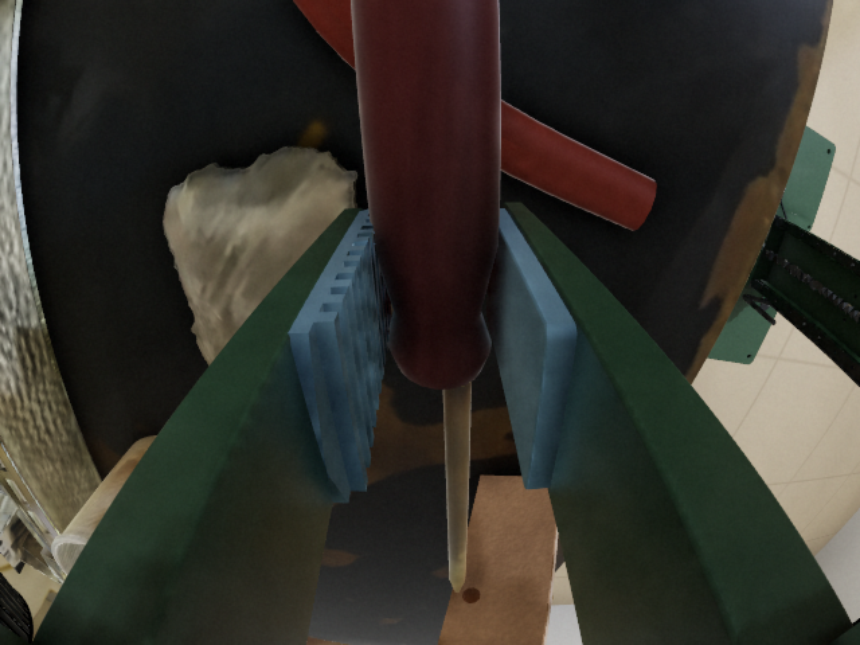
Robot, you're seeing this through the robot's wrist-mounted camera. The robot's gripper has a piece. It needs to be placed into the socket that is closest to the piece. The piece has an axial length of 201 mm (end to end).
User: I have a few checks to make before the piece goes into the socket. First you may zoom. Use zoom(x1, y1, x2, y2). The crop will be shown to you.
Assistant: zoom(380, 505, 520, 645)
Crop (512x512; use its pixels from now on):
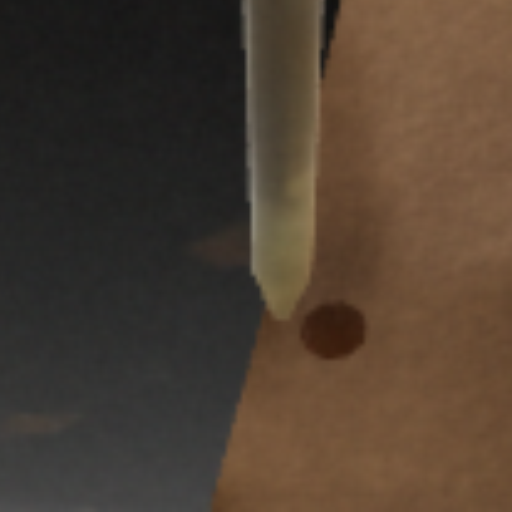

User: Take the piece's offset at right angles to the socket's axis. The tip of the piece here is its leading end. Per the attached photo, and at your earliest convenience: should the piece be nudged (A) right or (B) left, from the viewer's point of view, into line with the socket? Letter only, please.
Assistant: A

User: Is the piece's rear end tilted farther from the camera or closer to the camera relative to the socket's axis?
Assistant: Closer

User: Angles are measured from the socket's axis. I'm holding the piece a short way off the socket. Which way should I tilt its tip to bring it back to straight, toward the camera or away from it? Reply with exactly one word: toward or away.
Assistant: toward
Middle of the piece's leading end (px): (281, 312)
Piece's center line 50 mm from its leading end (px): (277, 90)
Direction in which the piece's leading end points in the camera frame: [0.05, 0.84, 0.54]
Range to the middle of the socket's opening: 18.8 cm
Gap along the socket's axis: 0.5 cm
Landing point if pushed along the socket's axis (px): (289, 332)
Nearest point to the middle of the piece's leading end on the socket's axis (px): (327, 310)
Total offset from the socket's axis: 0.5 cm
